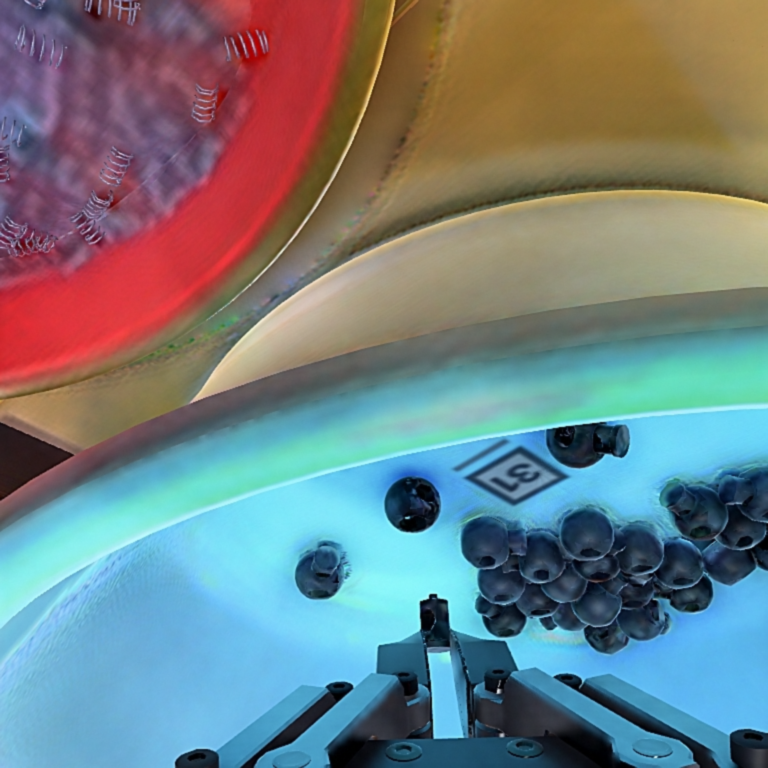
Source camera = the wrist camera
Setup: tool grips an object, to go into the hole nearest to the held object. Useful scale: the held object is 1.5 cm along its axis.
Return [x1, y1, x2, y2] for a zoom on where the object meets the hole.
[320, 480, 530, 690]
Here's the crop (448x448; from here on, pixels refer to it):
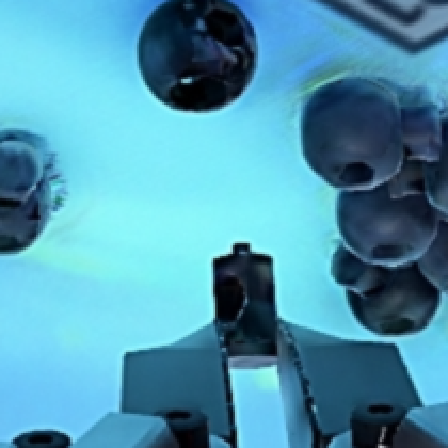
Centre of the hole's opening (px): (199, 93)
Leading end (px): (241, 244)
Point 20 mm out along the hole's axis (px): (206, 218)
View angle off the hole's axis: 59 degrees
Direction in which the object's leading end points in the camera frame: [-0.03, -0.87, 0.49]
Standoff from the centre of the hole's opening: 25.9 mm
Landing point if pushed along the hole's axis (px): (229, 78)
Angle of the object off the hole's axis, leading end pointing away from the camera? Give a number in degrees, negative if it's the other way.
-12
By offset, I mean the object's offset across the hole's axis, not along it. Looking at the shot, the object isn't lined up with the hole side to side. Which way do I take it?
Left
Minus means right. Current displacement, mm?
-4.6 mm
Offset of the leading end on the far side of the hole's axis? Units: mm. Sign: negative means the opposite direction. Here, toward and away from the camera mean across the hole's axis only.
-3.7
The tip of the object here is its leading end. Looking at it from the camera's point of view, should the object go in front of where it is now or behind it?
behind
